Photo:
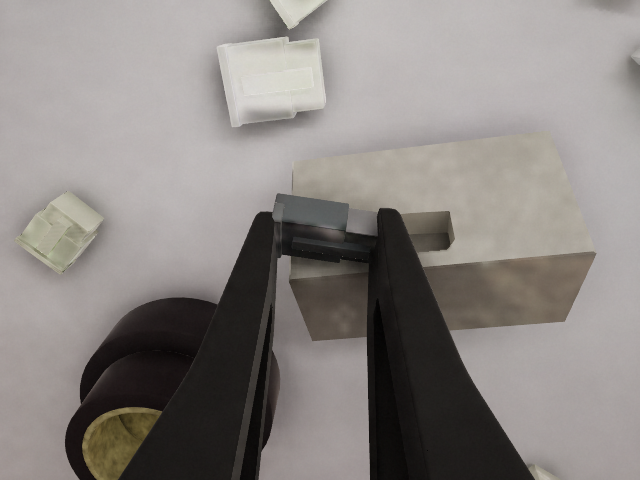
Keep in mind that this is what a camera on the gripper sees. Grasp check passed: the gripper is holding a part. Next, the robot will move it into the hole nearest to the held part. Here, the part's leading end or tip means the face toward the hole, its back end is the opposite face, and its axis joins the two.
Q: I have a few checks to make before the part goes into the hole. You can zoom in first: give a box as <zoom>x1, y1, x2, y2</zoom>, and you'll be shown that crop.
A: <zoom>120, 20, 490, 390</zoom>
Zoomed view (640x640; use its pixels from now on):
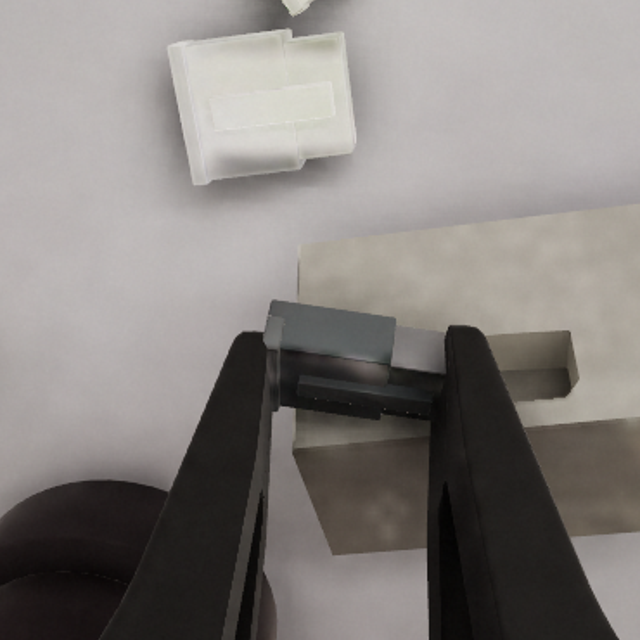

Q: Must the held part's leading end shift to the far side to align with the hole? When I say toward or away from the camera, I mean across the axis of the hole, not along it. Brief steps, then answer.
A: Leading end at (352, 398), hole at (477, 370)
Gap along the axis ≈ 3.5 mm
Pushed straight in, it lands at (357, 416)
Its miss has a component of 25.4 px to the near side
Scale that way ≈ 7.11 px/mm
Offset = 25.4 / 7.11 = 3.6 mm
Answer: Yes

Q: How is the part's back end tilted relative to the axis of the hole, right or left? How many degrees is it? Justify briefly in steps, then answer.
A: Leading end at (352, 398)
10 mm back along its center line: (359, 348)
If it were straight, that would be at (337, 343)
The difference has a component of 20.7 px right
At about 9.75 px/mm, that's 20.7 / 9.75 = 2.1 mm
Its back end leans asin(2.1 / 10) = 12° that way, so its leading end points left
Answer: Right, 12°

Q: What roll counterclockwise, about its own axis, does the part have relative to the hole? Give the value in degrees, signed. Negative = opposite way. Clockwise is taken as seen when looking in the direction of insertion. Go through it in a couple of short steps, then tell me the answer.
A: Across its leading end, its midline runs from (266, 385) to (438, 411)
Matched to the hole, that would run from (265, 396) to (438, 400)
So it's rolled about 9° clockwise
Answer: -9

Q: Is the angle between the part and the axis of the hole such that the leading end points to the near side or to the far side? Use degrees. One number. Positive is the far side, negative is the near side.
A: 5

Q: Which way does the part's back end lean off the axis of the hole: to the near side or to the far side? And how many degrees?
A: Near side, 5°

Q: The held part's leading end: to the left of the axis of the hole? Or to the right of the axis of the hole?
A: Left

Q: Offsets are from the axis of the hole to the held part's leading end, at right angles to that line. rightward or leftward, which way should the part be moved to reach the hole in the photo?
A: rightward

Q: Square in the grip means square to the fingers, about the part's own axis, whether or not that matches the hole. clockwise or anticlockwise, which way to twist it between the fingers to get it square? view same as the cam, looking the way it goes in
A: anticlockwise

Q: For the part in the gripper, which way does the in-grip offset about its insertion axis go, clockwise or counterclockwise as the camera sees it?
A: clockwise
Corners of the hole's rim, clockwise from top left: (380, 346), (569, 326), (582, 395), (382, 415)
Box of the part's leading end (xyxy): [262, 362, 439, 428]
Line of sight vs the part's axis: 31°
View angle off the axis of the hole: 36°
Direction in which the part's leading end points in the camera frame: [-0.06, 0.53, 0.85]
